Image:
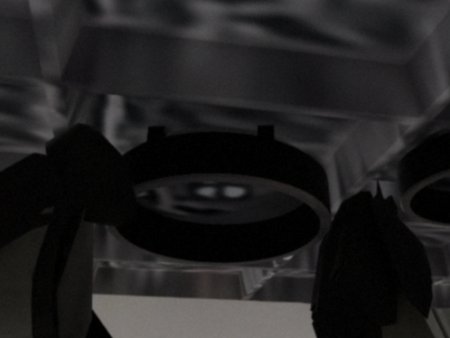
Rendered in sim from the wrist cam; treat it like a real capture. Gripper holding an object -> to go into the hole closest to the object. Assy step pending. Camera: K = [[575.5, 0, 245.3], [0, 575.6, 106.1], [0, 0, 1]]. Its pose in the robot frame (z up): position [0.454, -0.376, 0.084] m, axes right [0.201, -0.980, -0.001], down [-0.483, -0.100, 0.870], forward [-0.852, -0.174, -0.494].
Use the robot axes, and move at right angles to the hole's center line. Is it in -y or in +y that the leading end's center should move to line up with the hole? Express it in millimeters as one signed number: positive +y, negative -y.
-0.9
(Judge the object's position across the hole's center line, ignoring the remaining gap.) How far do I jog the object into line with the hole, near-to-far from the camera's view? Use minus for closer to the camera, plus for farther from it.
+2.7 mm
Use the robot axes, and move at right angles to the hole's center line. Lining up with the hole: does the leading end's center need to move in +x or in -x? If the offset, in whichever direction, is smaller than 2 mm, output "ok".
-x
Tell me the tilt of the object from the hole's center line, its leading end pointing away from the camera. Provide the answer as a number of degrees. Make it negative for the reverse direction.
5
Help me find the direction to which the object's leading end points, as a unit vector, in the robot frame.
[-0.08, -0.02, -1.00]
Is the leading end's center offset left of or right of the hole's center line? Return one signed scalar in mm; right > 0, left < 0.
-0.5
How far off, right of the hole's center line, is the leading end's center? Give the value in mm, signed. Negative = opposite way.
-0.5
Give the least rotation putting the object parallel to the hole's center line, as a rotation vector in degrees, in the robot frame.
[1, -5, 0]
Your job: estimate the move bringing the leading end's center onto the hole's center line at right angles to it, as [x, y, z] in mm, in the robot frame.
[-2.6, -0.9, 0.0]
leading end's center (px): (219, 176)
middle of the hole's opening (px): (221, 166)
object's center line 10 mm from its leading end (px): (218, 219)
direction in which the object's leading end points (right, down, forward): [0.00, -0.83, 0.56]
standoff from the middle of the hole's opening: 3.5 mm
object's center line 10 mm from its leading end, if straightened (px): (218, 220)
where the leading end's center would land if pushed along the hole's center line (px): (219, 161)
